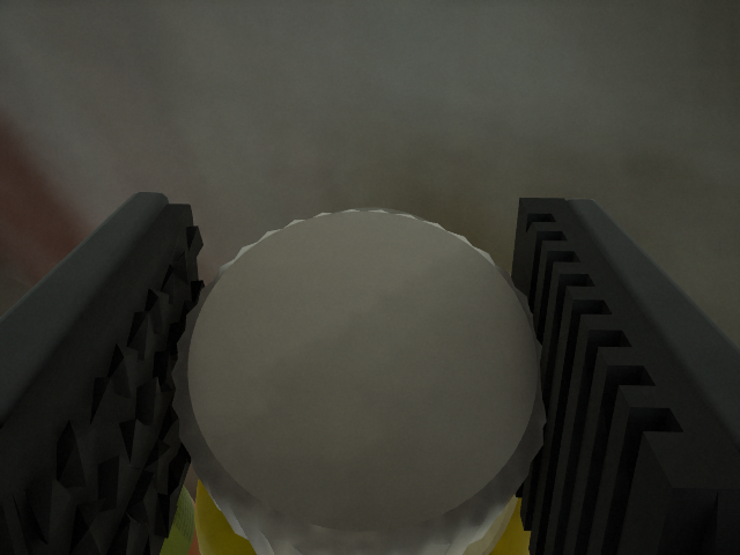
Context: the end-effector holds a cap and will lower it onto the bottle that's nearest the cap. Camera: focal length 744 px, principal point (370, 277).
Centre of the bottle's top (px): (366, 296)
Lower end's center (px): (361, 420)
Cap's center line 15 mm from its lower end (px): (363, 353)
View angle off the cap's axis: 20°
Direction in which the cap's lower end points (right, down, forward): [-0.02, 0.51, 0.86]
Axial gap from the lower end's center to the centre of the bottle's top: 2.4 mm
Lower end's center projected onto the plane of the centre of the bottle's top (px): (362, 430)
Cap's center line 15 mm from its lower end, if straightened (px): (351, 344)

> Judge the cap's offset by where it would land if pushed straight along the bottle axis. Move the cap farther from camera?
Yes

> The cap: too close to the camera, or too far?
Too close

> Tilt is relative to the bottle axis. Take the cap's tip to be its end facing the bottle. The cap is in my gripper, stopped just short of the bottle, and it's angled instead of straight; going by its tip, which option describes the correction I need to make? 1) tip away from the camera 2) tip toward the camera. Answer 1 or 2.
2

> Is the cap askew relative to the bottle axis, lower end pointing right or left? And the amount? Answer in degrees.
Left, 3°
